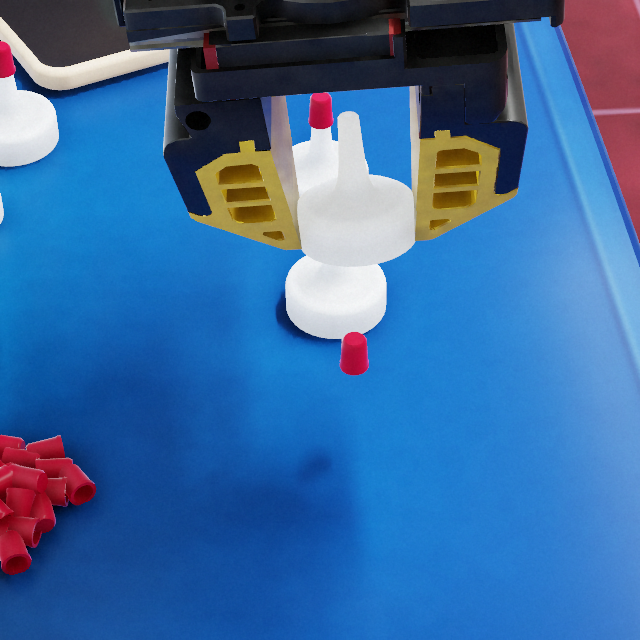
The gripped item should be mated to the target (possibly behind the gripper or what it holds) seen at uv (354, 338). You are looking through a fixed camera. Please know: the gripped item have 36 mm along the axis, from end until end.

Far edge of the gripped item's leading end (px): (358, 208)
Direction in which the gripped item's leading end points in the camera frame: [0.08, 0.85, 0.52]
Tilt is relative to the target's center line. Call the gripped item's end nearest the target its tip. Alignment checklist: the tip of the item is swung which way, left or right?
right
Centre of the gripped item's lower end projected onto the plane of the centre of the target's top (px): (357, 343)
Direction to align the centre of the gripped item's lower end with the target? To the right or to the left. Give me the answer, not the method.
Left
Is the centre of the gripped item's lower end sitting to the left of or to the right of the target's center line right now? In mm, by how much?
Right, 1.0 mm
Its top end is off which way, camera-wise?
Away from the camera.
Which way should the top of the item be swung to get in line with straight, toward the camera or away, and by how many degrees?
Toward the camera, 11°
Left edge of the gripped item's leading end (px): (298, 241)
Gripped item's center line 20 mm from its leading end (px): (352, 170)
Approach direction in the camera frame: [0.01, 0.74, 0.67]
